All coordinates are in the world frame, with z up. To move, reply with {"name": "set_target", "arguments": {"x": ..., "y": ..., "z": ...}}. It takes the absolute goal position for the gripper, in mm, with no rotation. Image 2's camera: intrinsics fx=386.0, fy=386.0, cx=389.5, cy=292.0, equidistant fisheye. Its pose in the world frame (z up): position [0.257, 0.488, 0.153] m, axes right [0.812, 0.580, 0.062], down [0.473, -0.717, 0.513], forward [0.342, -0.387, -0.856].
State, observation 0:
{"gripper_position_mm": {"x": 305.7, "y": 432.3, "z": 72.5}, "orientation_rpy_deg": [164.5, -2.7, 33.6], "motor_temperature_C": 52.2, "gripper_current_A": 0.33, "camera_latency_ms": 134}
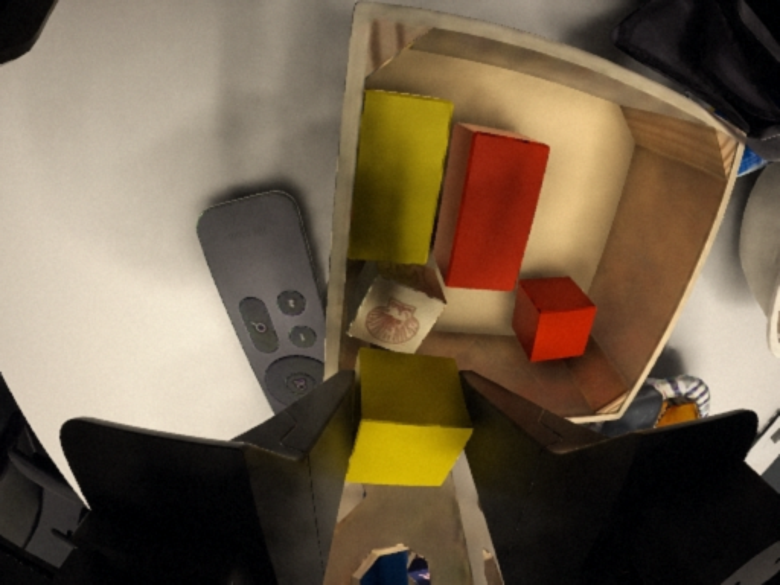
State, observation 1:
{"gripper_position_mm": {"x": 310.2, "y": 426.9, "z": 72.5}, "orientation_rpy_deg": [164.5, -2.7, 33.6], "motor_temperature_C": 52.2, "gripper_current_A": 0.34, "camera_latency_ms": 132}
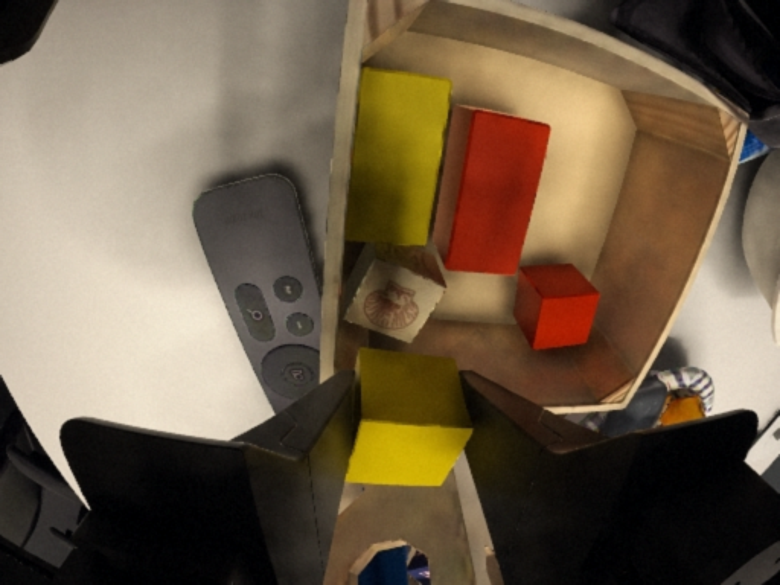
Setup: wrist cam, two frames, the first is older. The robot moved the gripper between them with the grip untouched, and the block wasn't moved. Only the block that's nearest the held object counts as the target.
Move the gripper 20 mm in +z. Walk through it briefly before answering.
Now at {"x": 310.2, "y": 426.9, "z": 72.5}
Move by {"x": 0.0, "y": 0.0, "z": 20.0}
x: 310.2 + 0.0 = 310.2
y: 426.9 + 0.0 = 426.9
z: 72.5 + 20.0 = 92.5
=> {"name": "set_target", "arguments": {"x": 310.2, "y": 426.9, "z": 92.5}}
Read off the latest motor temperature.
52.2 C
